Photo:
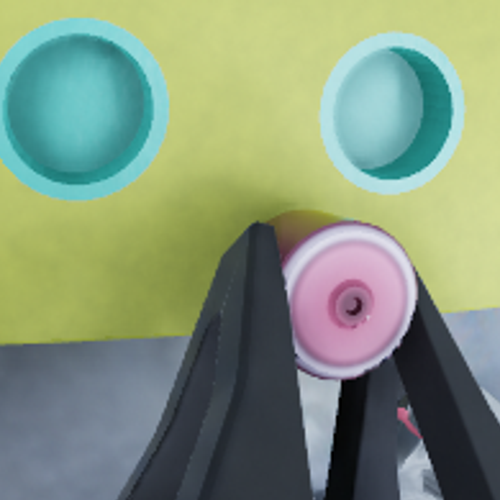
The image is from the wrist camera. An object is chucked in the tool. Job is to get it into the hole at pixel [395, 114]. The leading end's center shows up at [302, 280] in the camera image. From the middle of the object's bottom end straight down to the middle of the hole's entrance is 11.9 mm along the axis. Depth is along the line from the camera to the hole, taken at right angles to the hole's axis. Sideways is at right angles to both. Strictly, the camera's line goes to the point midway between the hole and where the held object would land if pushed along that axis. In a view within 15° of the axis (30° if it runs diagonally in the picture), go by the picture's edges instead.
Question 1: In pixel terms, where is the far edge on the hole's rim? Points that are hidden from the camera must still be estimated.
[445, 143]
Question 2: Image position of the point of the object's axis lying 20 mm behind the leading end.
[350, 304]
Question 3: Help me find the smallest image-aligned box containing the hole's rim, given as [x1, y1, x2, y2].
[333, 46, 453, 180]
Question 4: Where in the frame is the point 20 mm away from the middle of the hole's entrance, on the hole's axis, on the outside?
[448, 126]
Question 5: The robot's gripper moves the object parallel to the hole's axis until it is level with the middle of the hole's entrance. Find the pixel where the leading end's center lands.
[281, 261]
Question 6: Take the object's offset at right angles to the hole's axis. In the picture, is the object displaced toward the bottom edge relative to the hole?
Yes
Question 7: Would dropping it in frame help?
No
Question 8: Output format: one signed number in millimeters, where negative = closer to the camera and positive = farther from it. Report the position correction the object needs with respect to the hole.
7.6
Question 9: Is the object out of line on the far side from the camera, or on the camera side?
On the camera side, 7.6 mm.
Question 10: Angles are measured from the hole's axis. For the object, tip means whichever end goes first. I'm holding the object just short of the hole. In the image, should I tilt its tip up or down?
Up
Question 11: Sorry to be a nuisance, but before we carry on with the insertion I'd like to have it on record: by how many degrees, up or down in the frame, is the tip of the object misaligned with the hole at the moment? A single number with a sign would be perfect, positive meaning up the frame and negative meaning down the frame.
-7°
